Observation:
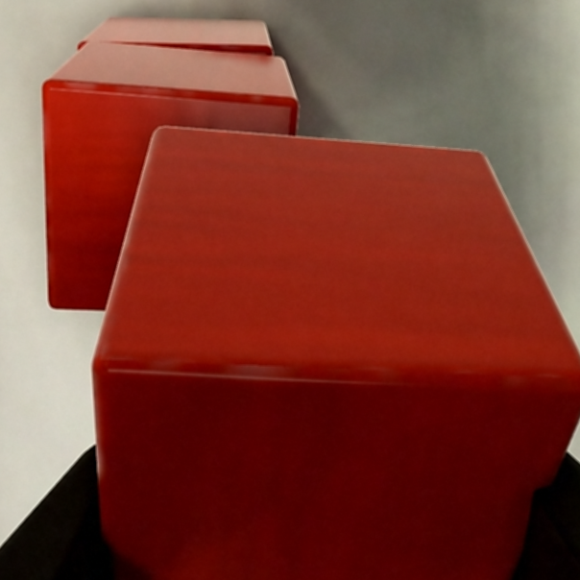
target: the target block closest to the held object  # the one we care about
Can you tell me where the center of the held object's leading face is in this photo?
(307, 267)
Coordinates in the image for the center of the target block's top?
(169, 209)
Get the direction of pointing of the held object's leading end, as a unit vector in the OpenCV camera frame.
[-0.07, -0.55, 0.83]
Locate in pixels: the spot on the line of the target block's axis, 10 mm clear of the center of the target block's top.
(163, 239)
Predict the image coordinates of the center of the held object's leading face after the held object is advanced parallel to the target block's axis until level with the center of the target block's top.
(291, 193)
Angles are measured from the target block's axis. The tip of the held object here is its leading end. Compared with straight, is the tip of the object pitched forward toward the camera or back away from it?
The tip is pitched forward toward the camera.
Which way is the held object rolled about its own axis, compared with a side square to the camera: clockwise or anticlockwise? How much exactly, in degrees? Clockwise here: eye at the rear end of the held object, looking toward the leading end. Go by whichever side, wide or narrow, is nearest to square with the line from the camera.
Clockwise, 9°
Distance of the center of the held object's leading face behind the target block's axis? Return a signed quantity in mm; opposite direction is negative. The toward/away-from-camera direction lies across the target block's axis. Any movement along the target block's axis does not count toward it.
-2.3
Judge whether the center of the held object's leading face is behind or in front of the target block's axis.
In front
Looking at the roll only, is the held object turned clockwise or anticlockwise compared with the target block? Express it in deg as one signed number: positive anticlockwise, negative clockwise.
0
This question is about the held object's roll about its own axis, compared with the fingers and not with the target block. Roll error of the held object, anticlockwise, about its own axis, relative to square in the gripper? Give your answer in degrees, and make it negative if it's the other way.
-9
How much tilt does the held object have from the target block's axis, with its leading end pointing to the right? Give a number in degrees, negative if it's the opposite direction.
2
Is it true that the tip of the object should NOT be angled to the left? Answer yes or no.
no
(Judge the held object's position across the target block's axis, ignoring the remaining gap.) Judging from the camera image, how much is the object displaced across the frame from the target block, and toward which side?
15.8 mm toward the right
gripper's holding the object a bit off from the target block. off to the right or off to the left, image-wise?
to the right
